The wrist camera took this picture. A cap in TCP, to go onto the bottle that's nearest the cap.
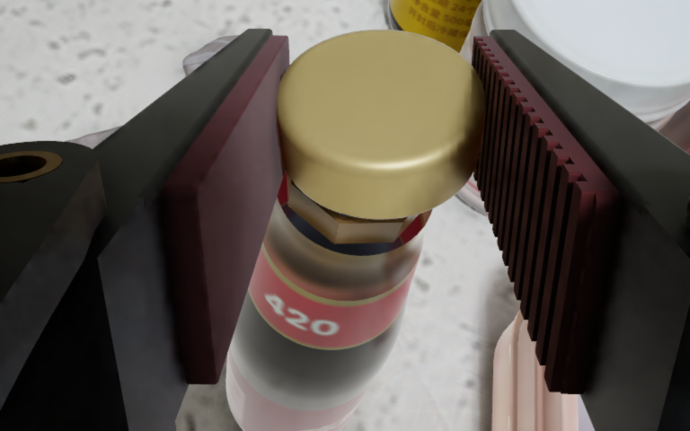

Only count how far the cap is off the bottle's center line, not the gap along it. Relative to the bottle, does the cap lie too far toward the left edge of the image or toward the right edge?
It lies too far toward the right edge.
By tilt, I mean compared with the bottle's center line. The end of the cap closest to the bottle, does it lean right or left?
It leans right.
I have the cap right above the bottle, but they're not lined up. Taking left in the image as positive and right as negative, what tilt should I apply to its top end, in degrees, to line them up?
-12°
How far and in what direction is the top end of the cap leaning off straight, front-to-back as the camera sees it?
9° away from the camera
